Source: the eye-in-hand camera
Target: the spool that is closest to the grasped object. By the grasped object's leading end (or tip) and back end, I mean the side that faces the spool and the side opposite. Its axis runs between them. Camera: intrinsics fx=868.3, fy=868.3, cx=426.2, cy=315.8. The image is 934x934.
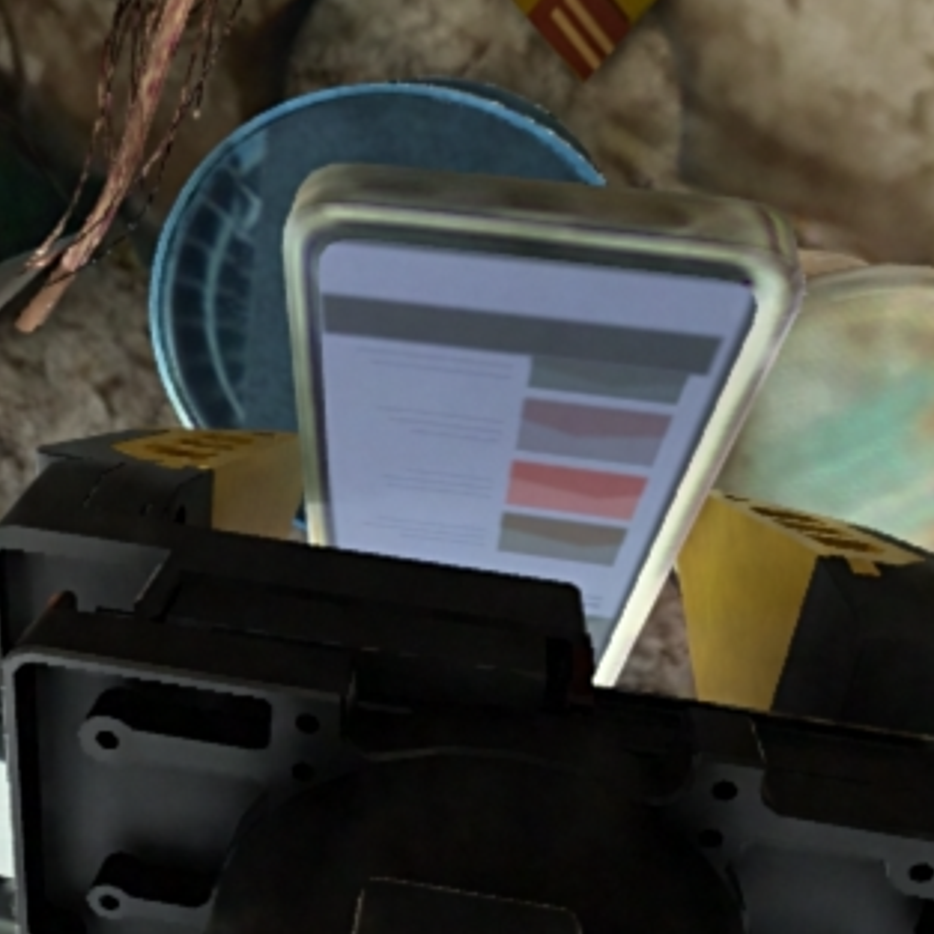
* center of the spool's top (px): [395, 337]
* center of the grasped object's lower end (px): [489, 482]
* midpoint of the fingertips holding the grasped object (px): [492, 492]
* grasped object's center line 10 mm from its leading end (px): [485, 522]
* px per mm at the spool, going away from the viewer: 3.5
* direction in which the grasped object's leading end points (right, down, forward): [0.14, -0.72, 0.68]
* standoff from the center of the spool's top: 40 mm
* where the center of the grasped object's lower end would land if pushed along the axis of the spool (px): [496, 402]
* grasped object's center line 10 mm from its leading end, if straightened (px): [487, 507]
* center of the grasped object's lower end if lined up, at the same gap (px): [369, 406]
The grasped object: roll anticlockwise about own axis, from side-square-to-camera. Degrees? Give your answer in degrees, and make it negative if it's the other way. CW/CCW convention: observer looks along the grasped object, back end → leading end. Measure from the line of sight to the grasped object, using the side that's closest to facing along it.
-2
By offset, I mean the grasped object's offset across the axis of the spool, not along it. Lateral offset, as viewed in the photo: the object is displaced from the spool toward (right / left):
Right
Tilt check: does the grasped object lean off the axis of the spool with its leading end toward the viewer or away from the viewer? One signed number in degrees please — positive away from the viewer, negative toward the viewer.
-26
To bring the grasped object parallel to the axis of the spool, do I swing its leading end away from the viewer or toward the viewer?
away
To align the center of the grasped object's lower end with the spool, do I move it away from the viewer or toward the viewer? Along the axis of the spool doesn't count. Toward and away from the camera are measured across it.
toward
